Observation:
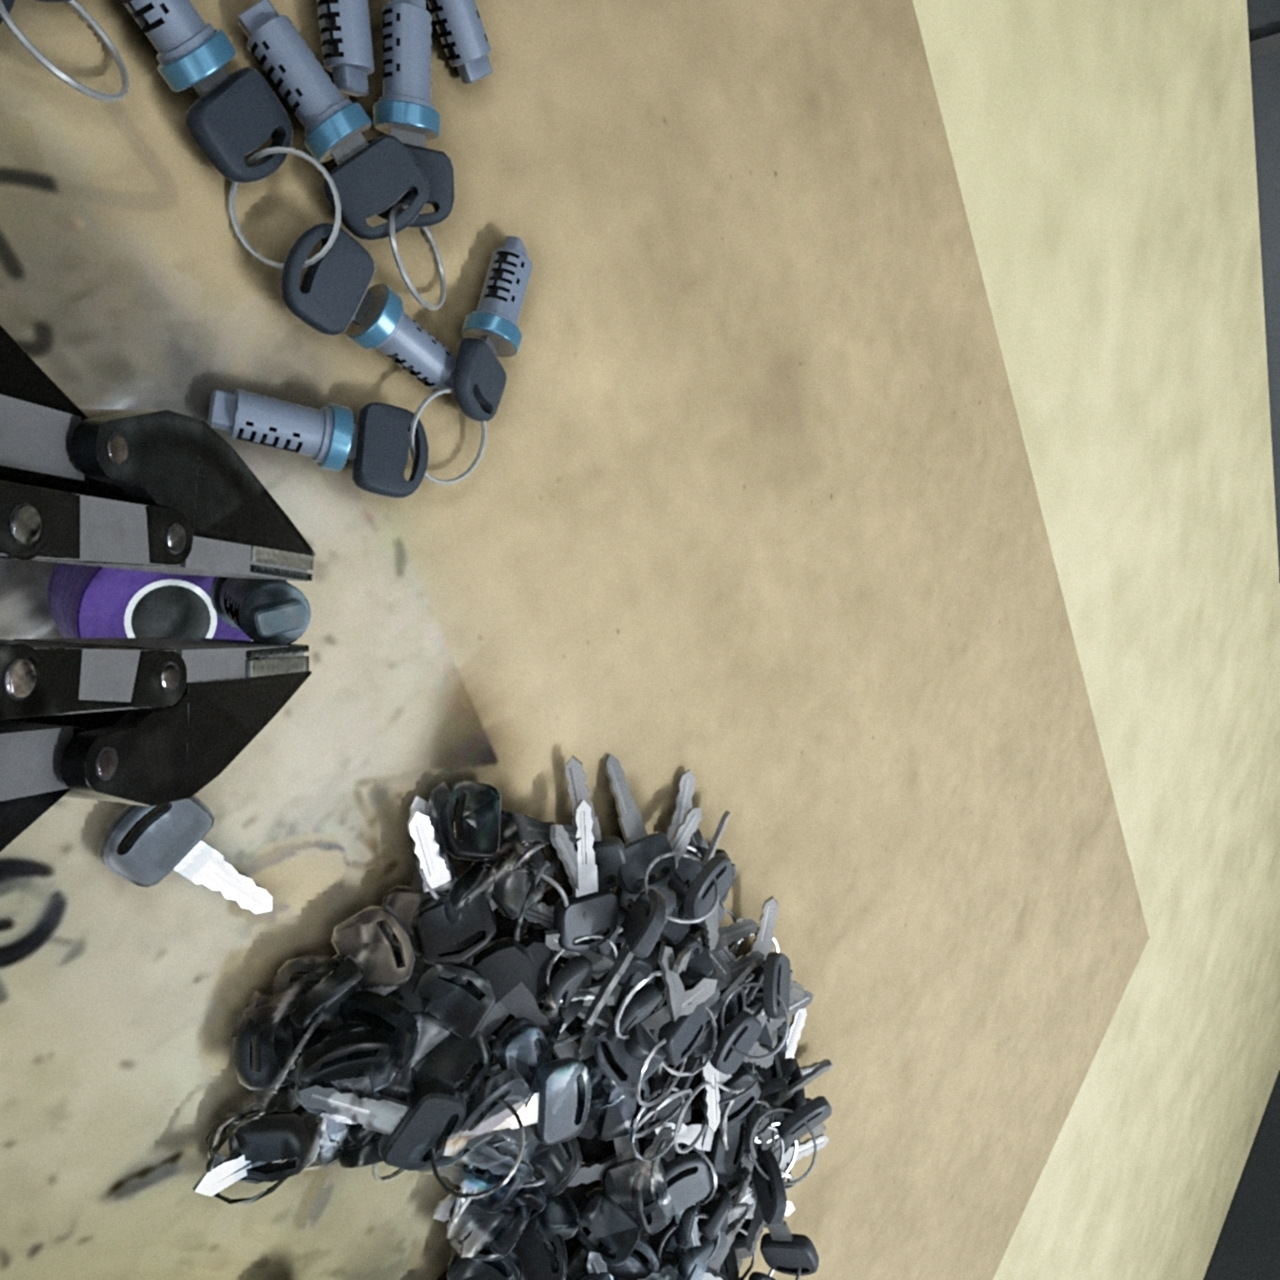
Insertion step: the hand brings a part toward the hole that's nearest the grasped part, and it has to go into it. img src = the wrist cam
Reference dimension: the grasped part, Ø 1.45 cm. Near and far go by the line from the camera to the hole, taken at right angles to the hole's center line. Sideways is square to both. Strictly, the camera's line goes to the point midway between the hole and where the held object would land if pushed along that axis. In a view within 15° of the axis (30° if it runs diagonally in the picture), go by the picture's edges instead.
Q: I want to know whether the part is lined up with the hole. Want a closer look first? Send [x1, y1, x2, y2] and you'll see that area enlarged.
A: [90, 430, 380, 720]
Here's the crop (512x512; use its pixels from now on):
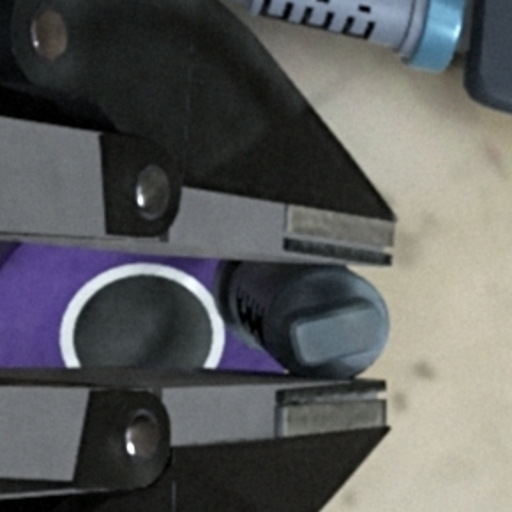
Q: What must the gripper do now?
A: Swing the part's rear end 4 degrees toward the top of the picture and 5 degrees away from the viewer, pivoting on its leading end. Move the part 12.1 mm toward the bottom of the picture and 5.9 mm toward the viewer. Then slide it straight in.
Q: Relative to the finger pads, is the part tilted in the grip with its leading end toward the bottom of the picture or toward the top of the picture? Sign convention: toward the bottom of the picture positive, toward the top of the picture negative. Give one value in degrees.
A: -9
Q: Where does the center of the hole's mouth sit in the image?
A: [144, 336]
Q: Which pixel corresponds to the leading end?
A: [279, 288]
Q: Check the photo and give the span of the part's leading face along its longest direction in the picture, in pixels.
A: 133
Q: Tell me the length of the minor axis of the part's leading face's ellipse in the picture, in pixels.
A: 121
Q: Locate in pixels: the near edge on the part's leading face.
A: [220, 257]
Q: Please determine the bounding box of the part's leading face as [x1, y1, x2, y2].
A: [211, 227, 344, 348]
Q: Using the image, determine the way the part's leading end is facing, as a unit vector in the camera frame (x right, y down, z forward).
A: [-0.57, -0.20, 0.80]
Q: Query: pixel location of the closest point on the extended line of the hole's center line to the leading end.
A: [177, 356]
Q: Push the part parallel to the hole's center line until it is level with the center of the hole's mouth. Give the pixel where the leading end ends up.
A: [242, 273]
